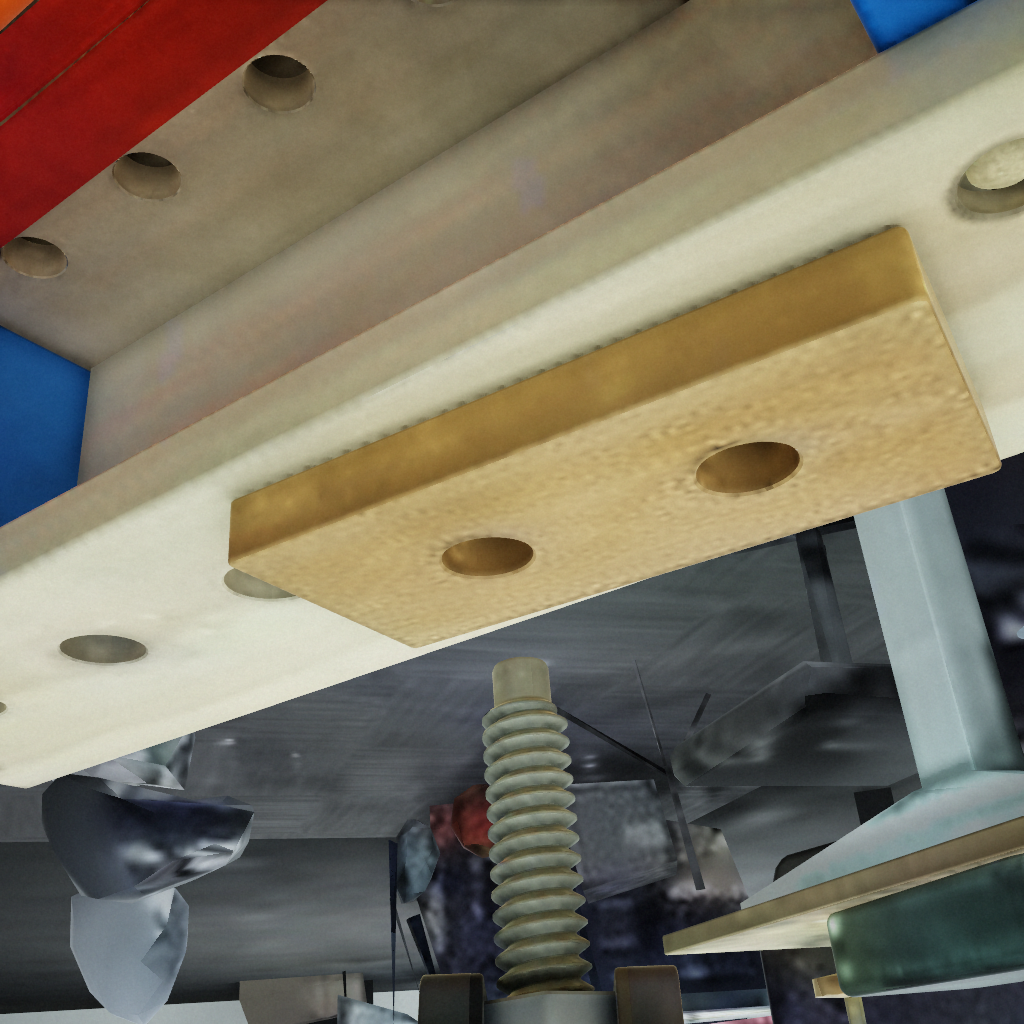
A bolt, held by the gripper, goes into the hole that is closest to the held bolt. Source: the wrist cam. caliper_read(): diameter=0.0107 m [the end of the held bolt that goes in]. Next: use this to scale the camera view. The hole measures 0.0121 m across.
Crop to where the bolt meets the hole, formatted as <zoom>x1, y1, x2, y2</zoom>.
<zoom>210, 440, 730, 960</zoom>
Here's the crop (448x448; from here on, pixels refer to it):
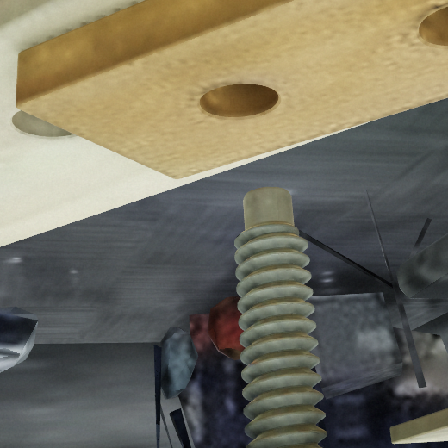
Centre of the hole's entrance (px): (239, 102)
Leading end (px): (267, 195)
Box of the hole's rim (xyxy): [199, 85, 278, 118]
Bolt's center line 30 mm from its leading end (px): (283, 398)
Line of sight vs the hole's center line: 65 degrees
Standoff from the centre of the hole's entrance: 1.32 cm
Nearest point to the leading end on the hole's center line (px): (245, 183)
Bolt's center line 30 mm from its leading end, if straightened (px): (284, 401)
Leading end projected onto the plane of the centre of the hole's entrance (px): (260, 116)

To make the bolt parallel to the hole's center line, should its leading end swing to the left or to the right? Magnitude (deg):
0 degrees

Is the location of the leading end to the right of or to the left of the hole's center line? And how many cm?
Right, 0.31 cm

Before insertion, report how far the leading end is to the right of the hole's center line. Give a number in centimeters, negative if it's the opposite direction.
+0.31

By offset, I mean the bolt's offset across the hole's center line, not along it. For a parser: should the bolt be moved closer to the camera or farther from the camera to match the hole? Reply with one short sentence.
It should be moved closer to the camera.

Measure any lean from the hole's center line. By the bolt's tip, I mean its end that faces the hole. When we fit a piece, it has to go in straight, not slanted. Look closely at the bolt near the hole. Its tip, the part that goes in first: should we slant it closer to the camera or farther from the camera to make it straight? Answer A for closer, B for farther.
A
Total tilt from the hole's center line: 4 degrees
